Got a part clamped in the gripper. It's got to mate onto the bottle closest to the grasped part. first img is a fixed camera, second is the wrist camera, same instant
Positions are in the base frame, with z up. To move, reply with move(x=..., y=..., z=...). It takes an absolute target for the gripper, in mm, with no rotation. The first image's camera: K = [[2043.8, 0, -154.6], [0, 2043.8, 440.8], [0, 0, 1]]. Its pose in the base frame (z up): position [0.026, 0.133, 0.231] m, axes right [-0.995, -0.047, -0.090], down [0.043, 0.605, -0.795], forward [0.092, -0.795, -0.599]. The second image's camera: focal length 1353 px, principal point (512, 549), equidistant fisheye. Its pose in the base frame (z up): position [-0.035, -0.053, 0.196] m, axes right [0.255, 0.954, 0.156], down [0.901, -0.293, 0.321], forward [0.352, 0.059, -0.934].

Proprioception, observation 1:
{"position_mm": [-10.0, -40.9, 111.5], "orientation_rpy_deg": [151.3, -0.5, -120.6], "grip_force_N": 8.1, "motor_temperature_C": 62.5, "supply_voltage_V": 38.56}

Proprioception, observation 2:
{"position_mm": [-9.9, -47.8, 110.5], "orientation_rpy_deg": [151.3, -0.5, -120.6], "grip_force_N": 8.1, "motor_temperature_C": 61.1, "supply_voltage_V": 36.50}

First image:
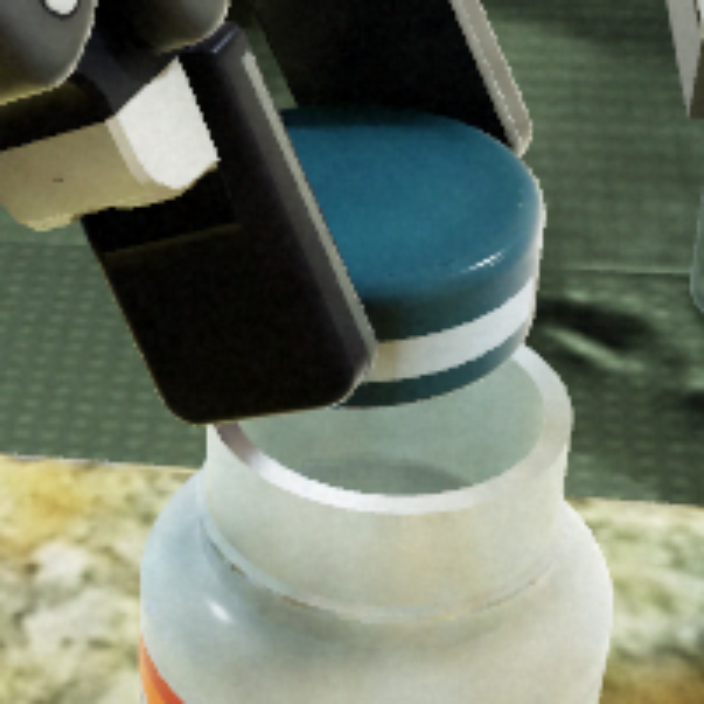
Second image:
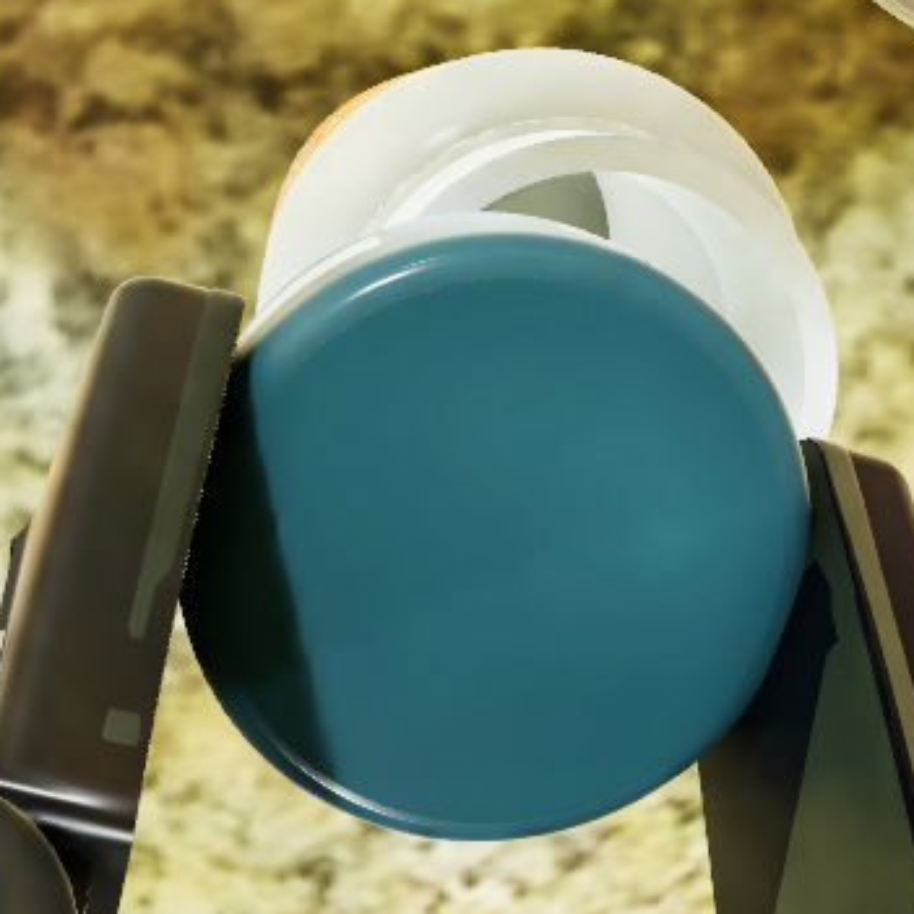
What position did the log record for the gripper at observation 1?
[-10.0, -40.9, 111.5]

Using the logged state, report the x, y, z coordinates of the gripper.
[-9.9, -47.8, 110.5]
